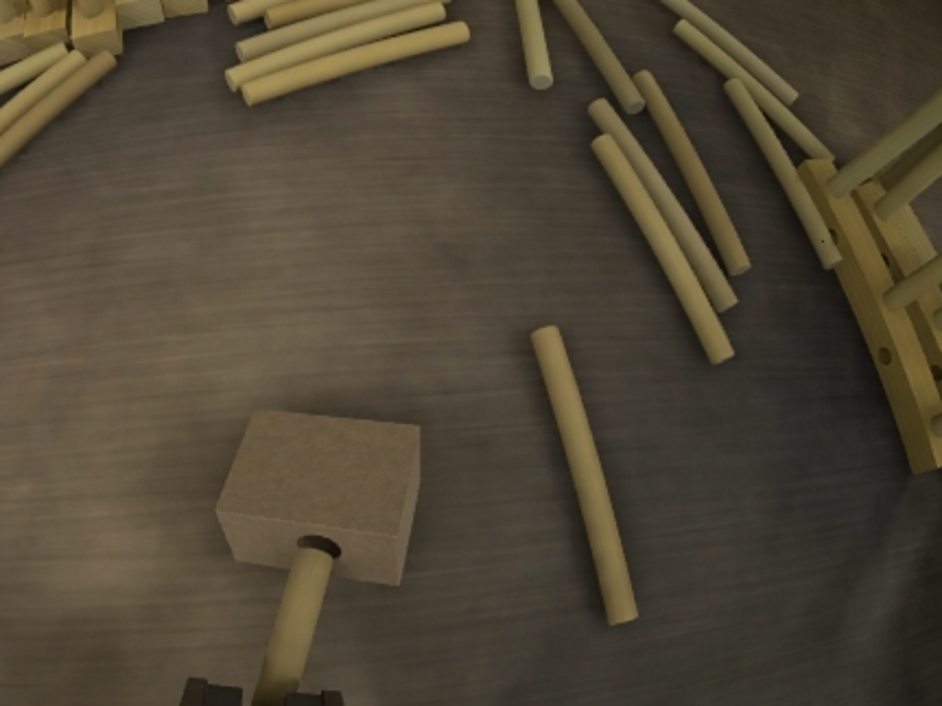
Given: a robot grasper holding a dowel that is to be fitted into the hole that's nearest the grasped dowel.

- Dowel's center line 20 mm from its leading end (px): (293, 631)
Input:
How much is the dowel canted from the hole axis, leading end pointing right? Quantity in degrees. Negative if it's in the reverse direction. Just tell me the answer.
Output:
0
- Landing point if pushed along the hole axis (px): (316, 552)
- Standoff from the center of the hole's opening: 0.0008 m
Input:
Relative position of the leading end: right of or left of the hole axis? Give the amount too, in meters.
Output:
0.0005 m left
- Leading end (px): (315, 554)
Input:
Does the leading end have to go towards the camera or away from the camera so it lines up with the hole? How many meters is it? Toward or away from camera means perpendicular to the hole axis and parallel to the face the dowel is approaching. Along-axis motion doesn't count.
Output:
0.0025 m towards
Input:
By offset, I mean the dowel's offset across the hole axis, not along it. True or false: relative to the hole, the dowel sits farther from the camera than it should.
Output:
True
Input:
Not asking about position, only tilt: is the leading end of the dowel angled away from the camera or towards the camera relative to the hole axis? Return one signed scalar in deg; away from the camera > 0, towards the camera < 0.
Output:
-8
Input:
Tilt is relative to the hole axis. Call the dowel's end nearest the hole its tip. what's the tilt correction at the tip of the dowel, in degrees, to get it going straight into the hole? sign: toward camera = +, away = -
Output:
-8°
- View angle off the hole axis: 61°
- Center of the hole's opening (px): (319, 547)
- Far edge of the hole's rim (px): (316, 558)
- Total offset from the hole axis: 0.0026 m
